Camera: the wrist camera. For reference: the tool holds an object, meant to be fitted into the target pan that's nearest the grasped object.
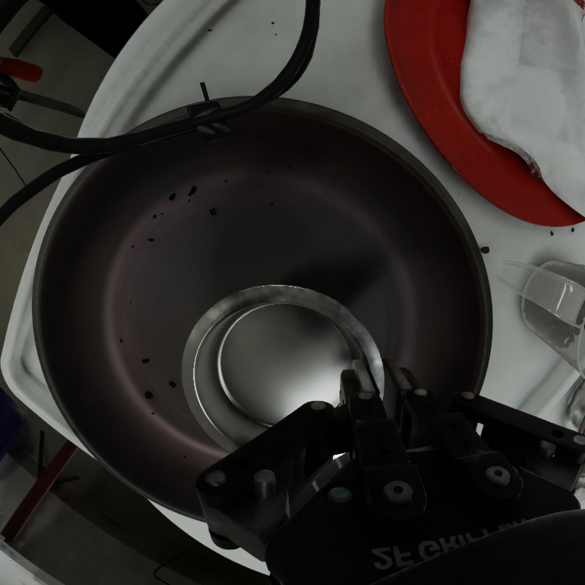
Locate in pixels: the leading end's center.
(285, 368)
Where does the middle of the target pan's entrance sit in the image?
(245, 379)
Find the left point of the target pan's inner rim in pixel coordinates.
(38, 331)
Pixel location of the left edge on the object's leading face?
(214, 353)
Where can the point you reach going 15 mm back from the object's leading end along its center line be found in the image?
(282, 380)
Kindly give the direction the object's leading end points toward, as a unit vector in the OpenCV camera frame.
[0.05, -0.23, 0.97]
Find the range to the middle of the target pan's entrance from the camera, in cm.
19.8 cm
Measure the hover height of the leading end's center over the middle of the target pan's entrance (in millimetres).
6.3
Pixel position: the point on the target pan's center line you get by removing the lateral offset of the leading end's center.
(243, 384)
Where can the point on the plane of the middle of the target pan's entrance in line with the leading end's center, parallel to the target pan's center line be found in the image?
(285, 363)
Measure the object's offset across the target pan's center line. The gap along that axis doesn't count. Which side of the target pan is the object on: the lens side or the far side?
the lens side
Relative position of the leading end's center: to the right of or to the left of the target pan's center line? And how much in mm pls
21.8 mm right
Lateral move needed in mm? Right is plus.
-21.8 mm
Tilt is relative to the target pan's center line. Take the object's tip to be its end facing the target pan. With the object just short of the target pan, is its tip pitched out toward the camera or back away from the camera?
Back away from the camera
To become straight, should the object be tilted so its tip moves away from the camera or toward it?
It should be tilted so its tip moves toward the camera.
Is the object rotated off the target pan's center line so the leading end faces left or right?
Right
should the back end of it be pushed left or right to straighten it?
right
